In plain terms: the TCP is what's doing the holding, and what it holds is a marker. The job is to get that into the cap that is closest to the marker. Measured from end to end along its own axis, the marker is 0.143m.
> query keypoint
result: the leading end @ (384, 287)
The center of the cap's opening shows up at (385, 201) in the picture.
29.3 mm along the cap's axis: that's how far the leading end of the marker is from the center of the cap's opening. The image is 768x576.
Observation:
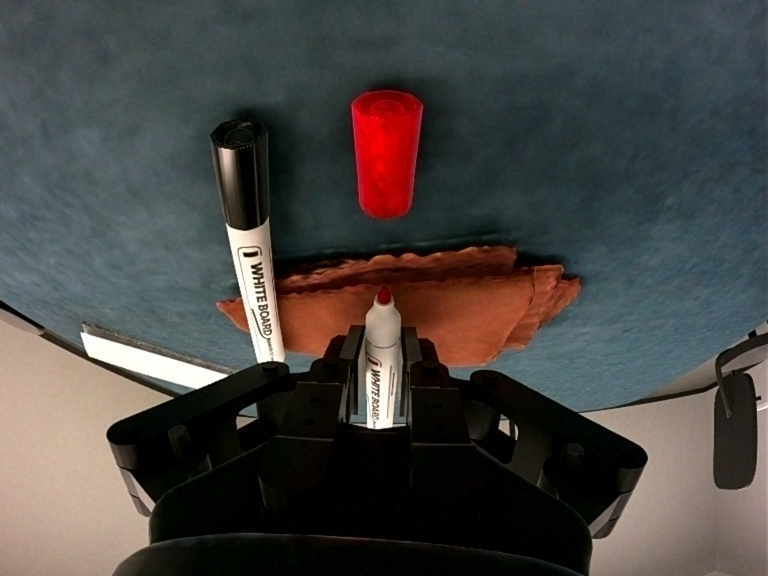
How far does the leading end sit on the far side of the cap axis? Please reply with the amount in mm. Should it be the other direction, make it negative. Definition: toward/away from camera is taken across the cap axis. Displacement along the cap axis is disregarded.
-8.1
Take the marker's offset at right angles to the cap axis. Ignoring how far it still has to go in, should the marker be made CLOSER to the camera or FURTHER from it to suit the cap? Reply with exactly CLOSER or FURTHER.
FURTHER
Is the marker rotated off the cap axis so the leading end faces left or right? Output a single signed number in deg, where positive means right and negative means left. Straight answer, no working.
1
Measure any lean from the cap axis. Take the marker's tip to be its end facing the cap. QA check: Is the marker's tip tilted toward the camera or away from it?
The tip is tilted 5° away from the camera.
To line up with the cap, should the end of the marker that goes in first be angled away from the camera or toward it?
toward
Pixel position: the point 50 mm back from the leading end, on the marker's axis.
(381, 364)
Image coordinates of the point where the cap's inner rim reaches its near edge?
(385, 217)
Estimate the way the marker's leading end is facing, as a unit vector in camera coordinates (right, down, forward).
[0.02, -0.67, -0.74]
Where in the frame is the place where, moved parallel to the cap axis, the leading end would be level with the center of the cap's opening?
(385, 221)
